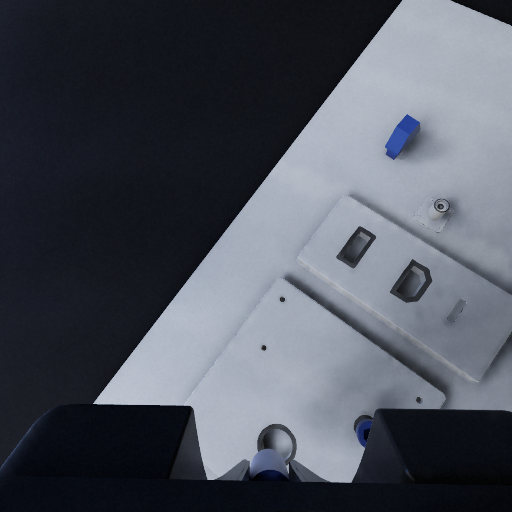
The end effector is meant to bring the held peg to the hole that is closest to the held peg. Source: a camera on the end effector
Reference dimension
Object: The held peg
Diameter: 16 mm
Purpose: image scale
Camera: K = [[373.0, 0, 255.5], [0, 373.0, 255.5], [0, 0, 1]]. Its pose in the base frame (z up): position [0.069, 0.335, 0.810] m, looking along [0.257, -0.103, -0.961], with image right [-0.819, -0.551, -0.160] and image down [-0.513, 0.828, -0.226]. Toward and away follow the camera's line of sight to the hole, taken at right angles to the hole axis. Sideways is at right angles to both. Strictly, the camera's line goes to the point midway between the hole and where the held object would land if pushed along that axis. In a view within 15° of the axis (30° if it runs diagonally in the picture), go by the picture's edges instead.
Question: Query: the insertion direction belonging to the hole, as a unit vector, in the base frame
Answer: [0.00, 0.00, -1.00]

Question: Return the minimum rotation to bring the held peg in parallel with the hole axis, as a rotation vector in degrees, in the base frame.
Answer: [-10, 3, 0]

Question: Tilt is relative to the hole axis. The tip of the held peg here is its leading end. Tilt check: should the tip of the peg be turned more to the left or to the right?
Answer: right

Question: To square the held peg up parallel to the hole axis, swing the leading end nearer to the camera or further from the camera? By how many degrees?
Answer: Nearer, 9.5°

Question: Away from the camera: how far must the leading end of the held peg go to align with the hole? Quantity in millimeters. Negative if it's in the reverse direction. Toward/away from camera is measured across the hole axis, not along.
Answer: -0.6
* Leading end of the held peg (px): (268, 468)
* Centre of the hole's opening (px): (276, 445)
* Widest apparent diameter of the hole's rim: 34 px
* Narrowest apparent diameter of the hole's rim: 31 px
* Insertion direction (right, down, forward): [0.16, 0.23, 0.96]
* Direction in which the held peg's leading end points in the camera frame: [0.01, 0.34, 0.94]
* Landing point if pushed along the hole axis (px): (276, 447)
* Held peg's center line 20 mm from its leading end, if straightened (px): (261, 484)
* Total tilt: 10.6°
